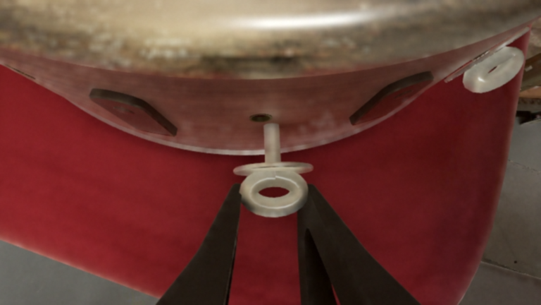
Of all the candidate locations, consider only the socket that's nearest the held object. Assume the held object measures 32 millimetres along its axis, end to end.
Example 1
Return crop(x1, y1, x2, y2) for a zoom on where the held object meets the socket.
crop(180, 80, 320, 220)
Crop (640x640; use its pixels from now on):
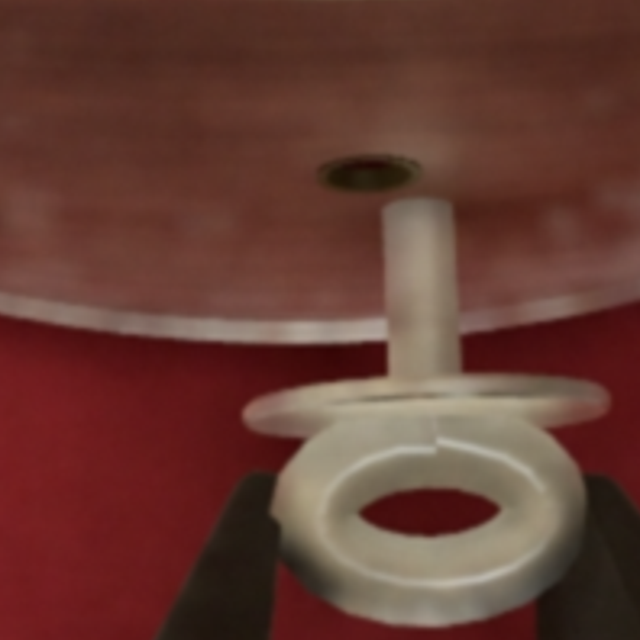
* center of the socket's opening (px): [368, 177]
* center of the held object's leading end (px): [418, 209]
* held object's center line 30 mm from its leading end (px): [435, 603]
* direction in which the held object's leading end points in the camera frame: [-0.04, -0.98, 0.19]
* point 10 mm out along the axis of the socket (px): [376, 309]
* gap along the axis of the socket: 1.3 mm
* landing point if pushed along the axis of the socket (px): [417, 192]
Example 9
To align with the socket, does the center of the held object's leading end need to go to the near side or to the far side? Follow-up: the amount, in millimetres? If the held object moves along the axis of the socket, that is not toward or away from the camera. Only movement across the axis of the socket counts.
near side, 4.2 mm
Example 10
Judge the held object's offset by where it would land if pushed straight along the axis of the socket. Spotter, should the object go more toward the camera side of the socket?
Yes
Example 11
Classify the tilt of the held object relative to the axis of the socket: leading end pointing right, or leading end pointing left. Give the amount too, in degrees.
right, 1°
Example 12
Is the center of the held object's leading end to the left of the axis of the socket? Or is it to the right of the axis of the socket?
right
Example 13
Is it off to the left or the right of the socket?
right
